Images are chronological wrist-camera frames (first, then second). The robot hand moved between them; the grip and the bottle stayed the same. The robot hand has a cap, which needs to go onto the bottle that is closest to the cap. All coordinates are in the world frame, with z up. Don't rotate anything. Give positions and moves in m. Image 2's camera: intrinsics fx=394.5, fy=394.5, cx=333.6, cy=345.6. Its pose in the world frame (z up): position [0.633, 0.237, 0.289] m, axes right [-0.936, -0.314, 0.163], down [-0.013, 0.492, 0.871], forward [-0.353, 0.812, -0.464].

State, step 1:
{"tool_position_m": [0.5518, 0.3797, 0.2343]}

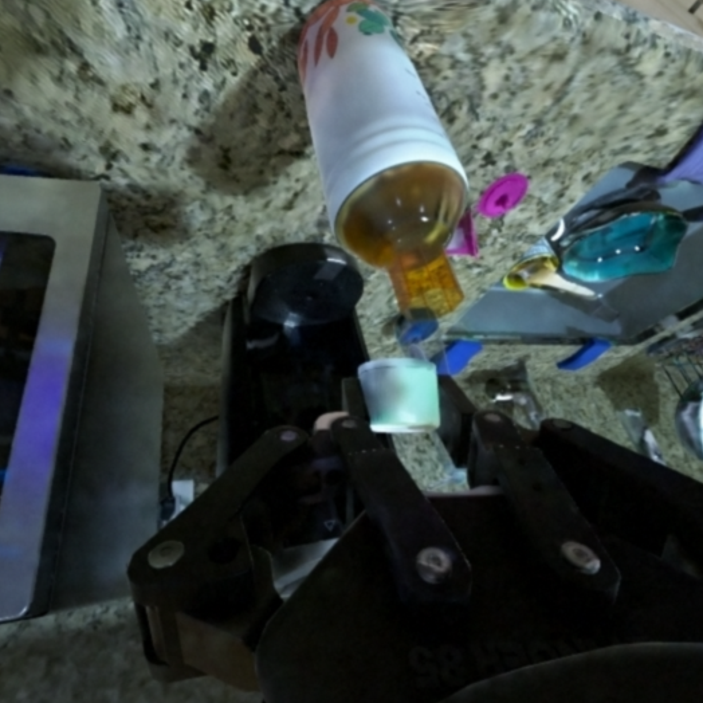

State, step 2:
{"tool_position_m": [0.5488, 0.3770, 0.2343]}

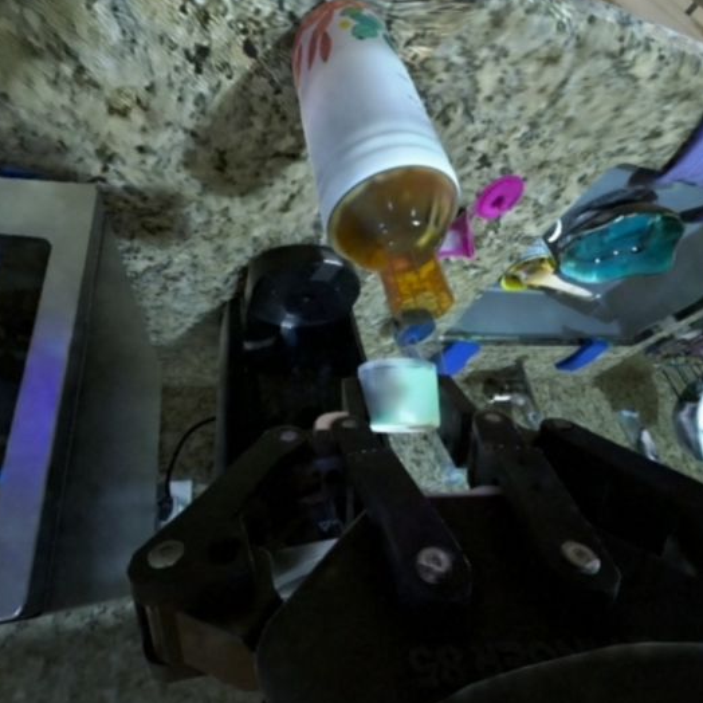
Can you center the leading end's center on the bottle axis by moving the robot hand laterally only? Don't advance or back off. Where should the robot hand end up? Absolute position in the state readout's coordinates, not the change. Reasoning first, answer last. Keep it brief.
Now at [0.5488, 0.3770, 0.2343]
Move by [-0.0106, -0.0150, 0.0000]
x: 0.5488 - 0.0106 = 0.5382
y: 0.3770 - 0.0150 = 0.3620
z: 0.2343 + 0.0000 = 0.2343
Final answer: [0.5382, 0.3620, 0.2343]
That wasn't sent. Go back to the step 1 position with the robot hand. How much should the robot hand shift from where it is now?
[0.0030, 0.0027, 0.0000]
